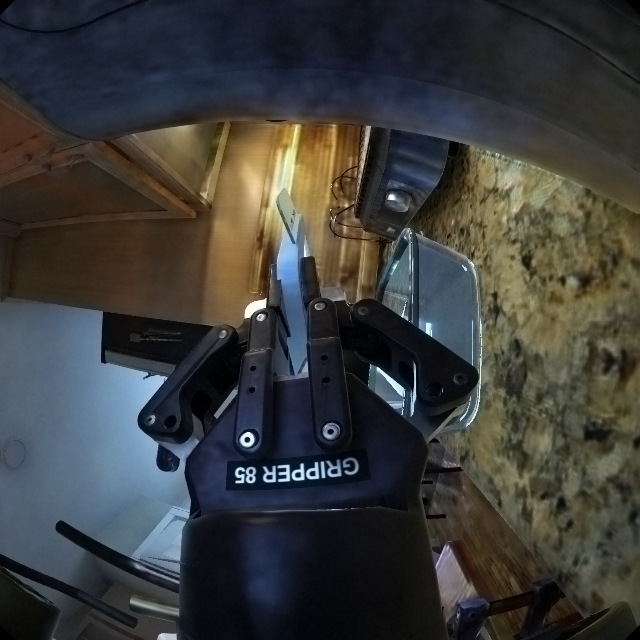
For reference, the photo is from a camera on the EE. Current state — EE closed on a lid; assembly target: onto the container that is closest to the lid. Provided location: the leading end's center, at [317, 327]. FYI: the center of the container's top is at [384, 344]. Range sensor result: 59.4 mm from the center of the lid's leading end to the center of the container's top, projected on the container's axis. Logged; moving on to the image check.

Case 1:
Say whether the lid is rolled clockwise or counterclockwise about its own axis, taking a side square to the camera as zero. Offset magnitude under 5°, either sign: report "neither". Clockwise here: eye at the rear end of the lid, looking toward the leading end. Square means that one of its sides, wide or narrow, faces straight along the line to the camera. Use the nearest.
Clockwise
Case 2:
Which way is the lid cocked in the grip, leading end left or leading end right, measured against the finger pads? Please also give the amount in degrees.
Right, 88°
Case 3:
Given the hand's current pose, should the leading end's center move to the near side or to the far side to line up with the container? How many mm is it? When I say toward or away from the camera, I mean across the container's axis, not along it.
Hard to tell from this view: probably between 3.0 mm to the far side and 23.0 mm to the far side. I'd look again from closer, or from another side.
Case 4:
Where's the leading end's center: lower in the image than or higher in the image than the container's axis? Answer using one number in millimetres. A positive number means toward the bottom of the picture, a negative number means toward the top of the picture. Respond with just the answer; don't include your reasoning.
-8.1
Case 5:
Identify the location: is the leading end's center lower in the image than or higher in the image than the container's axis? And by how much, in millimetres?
Higher, 8.1 mm
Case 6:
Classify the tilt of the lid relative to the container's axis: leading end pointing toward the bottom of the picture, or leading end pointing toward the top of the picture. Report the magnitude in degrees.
Up, 14°
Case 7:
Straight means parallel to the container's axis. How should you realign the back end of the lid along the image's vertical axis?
Tilt it up
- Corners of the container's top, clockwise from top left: [409, 210], [398, 455], [363, 430], [375, 289]
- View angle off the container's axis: 80°
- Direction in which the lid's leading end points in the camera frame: [0.99, -0.14, -0.04]
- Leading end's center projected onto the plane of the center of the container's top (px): [387, 335]
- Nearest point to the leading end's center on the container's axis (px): [316, 337]
